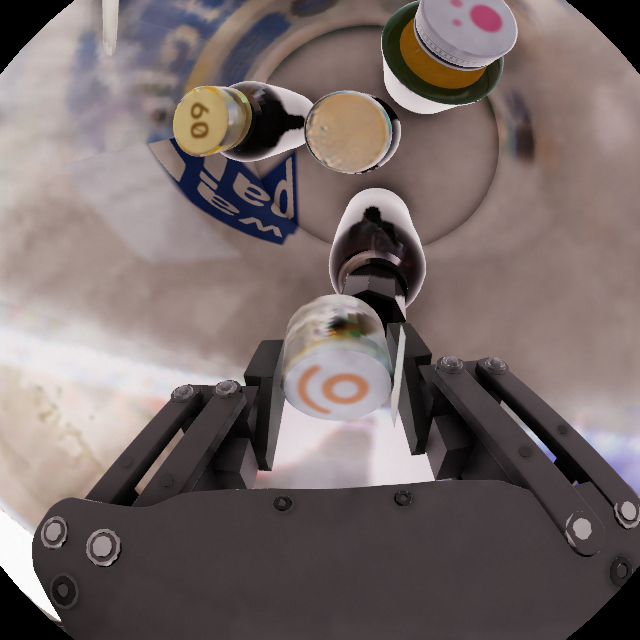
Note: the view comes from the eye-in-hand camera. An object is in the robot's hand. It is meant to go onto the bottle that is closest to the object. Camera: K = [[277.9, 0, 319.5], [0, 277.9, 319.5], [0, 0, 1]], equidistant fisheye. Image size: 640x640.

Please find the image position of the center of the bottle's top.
x=369, y=320

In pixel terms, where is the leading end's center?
x=335, y=339

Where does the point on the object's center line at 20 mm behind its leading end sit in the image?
x=337, y=387

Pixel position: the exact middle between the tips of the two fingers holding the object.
x=336, y=356

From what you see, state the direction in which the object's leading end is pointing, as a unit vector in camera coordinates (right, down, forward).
[0.02, -0.57, 0.82]

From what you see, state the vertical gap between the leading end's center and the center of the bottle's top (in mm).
15.9 mm

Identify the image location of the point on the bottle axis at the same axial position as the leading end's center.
x=366, y=351

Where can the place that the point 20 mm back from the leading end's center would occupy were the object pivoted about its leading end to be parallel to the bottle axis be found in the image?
x=323, y=389

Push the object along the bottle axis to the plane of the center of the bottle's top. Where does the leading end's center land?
x=342, y=309

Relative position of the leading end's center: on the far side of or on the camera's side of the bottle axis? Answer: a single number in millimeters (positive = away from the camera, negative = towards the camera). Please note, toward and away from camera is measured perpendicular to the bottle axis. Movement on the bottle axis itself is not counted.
-3.1

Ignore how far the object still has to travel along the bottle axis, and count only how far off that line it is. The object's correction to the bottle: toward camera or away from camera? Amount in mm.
Away from camera, 3.1 mm.

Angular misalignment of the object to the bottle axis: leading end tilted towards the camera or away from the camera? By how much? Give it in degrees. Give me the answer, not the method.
away, 5°

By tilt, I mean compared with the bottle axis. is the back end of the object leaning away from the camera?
no

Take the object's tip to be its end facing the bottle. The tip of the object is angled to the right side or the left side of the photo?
It is angled to the left side.
